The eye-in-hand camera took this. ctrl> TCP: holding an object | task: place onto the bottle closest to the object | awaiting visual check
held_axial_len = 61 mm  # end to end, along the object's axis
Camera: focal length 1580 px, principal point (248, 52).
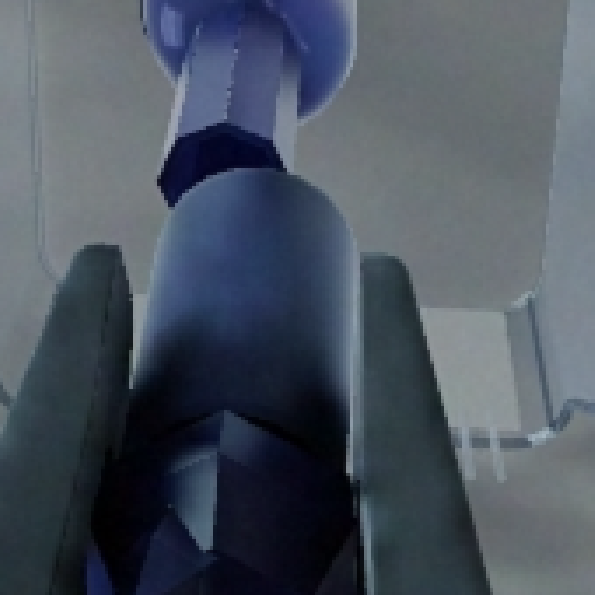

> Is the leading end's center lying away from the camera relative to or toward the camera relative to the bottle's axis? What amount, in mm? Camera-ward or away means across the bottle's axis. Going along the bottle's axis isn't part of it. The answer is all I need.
Toward, 4.9 mm

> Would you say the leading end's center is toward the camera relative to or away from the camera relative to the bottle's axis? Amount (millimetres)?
Toward, 4.9 mm

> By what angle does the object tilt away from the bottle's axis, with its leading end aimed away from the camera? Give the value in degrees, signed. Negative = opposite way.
+1

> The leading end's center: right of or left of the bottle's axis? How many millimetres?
Right, 4.8 mm

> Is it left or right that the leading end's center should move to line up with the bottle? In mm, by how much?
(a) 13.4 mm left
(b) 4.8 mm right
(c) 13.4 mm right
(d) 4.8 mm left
d

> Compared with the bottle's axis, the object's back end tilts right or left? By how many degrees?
0°
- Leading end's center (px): (257, 255)
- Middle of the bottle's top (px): (224, 183)
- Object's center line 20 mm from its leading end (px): (245, 363)
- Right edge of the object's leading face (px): (357, 270)
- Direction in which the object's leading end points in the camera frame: [0.06, -0.37, 0.93]
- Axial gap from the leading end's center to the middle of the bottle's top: 23.5 mm
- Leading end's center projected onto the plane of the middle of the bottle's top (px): (270, 152)
